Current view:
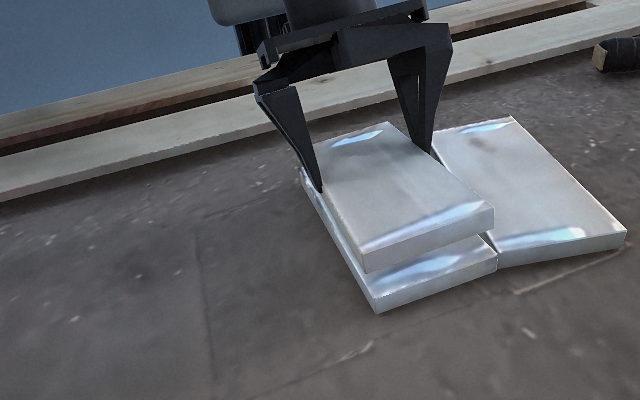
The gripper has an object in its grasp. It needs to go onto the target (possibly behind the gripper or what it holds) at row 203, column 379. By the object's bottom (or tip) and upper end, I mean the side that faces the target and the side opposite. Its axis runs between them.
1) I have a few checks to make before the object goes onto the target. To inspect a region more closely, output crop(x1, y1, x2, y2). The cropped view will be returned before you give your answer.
crop(270, 40, 630, 400)
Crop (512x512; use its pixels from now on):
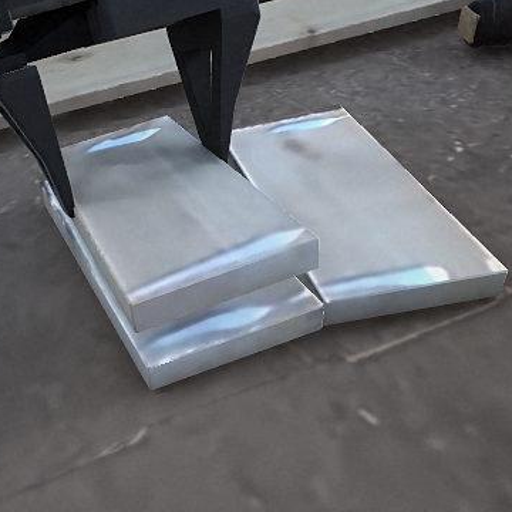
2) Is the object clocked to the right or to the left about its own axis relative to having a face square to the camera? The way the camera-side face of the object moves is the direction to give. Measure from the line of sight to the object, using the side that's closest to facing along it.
right
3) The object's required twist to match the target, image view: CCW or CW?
CCW
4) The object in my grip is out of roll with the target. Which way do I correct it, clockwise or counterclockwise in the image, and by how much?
Counterclockwise, by 3.2°.
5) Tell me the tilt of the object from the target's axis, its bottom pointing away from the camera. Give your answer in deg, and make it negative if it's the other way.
-6.1
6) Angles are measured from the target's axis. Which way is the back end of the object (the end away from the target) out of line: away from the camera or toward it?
Away from the camera
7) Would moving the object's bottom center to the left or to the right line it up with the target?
left
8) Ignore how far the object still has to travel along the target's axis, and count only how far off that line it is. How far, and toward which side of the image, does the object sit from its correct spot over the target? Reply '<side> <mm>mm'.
right 1mm
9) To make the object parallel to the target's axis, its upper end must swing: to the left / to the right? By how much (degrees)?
right, 2.9 deg
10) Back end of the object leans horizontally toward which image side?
Left
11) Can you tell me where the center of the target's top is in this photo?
[156, 232]
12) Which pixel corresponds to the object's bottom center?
[156, 214]
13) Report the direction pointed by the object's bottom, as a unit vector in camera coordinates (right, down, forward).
[0.20, 0.84, 0.50]
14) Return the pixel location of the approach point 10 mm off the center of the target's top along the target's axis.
[154, 216]
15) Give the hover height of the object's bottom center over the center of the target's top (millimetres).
12 mm
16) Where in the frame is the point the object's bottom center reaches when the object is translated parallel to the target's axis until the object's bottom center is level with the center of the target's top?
[158, 234]
